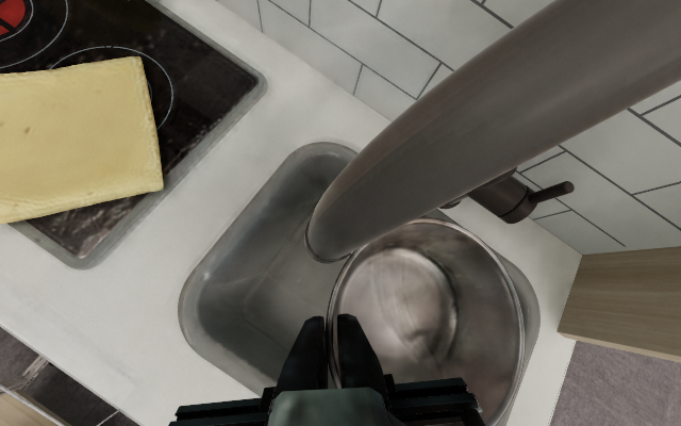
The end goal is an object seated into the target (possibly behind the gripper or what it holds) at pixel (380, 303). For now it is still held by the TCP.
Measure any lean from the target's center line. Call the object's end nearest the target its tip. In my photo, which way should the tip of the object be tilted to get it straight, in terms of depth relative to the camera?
Away from the camera
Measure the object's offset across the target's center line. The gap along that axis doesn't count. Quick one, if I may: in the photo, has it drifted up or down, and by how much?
Down, 2.9 mm
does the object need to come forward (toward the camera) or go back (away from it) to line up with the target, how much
forward, 9.6 mm
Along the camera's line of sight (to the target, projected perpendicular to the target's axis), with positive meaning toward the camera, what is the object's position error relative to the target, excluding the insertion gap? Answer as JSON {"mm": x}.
{"mm": -9.6}
